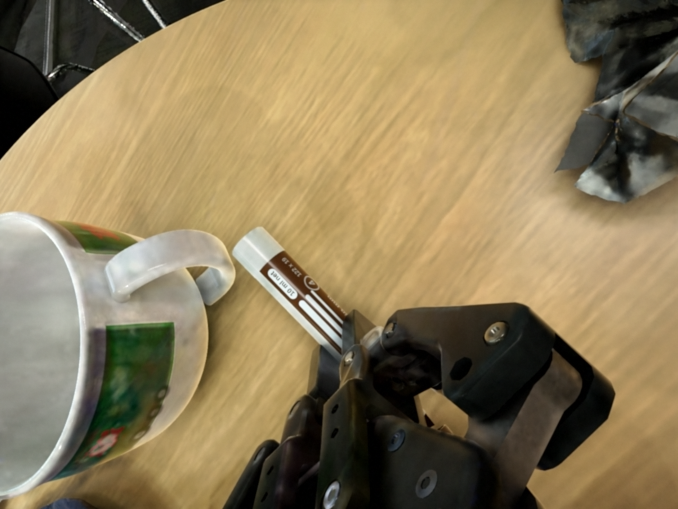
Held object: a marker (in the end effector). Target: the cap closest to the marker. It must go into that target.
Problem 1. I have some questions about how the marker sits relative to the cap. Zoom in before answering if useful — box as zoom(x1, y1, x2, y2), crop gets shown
zoom(400, 390, 500, 490)
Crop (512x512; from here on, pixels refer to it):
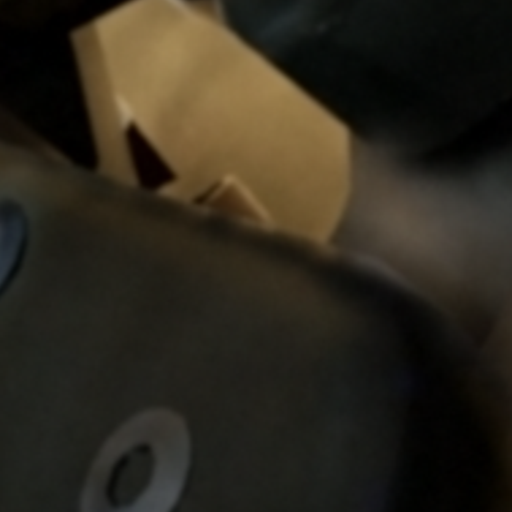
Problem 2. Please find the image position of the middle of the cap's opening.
(157, 232)
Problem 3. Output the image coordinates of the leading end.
(164, 196)
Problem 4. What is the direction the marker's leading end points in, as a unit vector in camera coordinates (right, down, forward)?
[0.70, 0.70, -0.12]
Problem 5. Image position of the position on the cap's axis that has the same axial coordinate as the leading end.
(143, 212)
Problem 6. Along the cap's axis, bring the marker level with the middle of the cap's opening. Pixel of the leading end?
(178, 216)
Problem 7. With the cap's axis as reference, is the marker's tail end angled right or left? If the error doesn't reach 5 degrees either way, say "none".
Left
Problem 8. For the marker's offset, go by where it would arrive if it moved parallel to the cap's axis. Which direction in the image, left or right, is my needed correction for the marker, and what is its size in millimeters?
Left, 2.1 mm
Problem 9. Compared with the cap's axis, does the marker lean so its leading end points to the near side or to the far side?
Far side
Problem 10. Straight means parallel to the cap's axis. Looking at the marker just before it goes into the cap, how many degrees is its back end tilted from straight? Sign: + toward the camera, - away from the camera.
+13.5°
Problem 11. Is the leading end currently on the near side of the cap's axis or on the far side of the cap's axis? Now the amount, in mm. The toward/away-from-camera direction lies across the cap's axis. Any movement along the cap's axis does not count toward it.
Can't tell exactly from this view: probably between 9.0 mm to the near side and 5.0 mm to the far side. A closer look or another angle would help.
